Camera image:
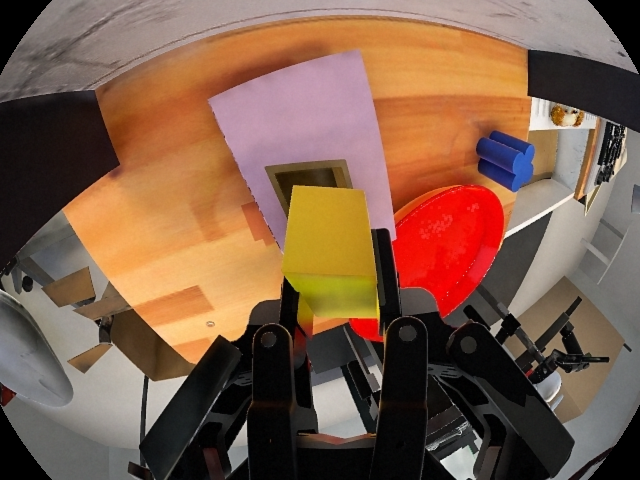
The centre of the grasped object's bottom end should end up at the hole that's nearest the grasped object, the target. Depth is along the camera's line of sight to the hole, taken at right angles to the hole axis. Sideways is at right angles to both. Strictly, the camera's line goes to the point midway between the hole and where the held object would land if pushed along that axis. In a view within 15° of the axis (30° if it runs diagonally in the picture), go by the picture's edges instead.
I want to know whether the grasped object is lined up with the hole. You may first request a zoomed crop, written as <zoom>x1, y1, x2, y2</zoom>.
<zoom>190, 90, 440, 340</zoom>
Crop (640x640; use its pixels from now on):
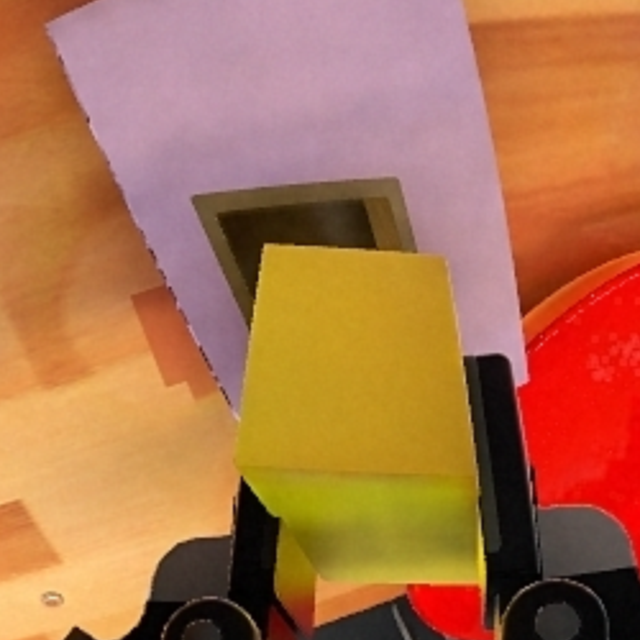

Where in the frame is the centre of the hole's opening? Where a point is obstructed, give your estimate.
[337, 298]

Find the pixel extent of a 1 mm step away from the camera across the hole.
4.5

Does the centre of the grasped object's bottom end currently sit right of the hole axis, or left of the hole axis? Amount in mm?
Right, 3 mm

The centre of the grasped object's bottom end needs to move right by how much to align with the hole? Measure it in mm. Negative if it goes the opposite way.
-3

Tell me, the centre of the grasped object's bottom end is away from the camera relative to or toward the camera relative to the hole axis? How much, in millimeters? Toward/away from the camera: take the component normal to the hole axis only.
Away, 4 mm

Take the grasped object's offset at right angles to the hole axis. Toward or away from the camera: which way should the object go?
Toward the camera

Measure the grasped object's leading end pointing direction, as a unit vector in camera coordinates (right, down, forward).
[0.02, -0.79, 0.62]

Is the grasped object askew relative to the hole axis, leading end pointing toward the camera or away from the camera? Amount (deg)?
Toward, 5°

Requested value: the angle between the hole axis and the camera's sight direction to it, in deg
32°

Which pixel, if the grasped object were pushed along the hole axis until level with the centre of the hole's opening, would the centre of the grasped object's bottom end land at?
[359, 301]

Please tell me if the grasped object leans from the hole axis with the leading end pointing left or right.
Right

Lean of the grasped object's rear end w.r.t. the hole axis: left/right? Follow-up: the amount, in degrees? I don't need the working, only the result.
Left, 24°

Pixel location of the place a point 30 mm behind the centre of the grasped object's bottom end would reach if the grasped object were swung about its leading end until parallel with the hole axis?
[456, 434]

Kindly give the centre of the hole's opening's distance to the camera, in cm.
11.9 cm
